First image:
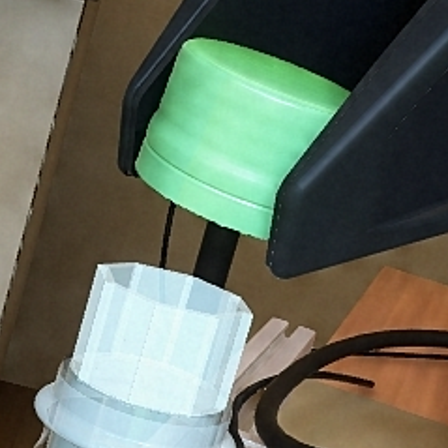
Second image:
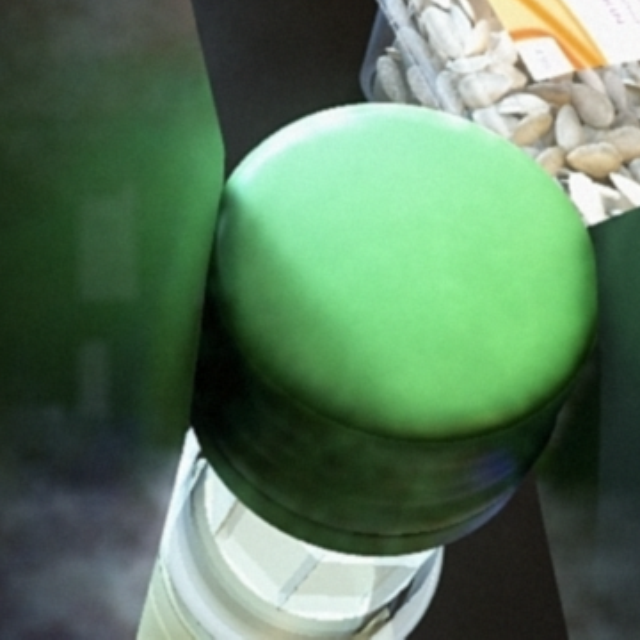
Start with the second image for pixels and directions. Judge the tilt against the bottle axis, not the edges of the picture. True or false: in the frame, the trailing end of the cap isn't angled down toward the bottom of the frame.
True
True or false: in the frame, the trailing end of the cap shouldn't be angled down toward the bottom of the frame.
False
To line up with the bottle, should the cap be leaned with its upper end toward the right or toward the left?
Its upper end should be leaned toward the right.
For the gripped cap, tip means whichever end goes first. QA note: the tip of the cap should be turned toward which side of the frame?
Left
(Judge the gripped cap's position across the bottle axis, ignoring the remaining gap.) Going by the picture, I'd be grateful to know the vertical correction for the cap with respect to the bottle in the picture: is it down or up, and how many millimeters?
Up, 1.1 mm
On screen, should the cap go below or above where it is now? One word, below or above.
above
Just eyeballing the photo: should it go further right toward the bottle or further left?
It should go further right.
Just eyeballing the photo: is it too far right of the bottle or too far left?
It's too far left.
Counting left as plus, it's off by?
3.9 mm
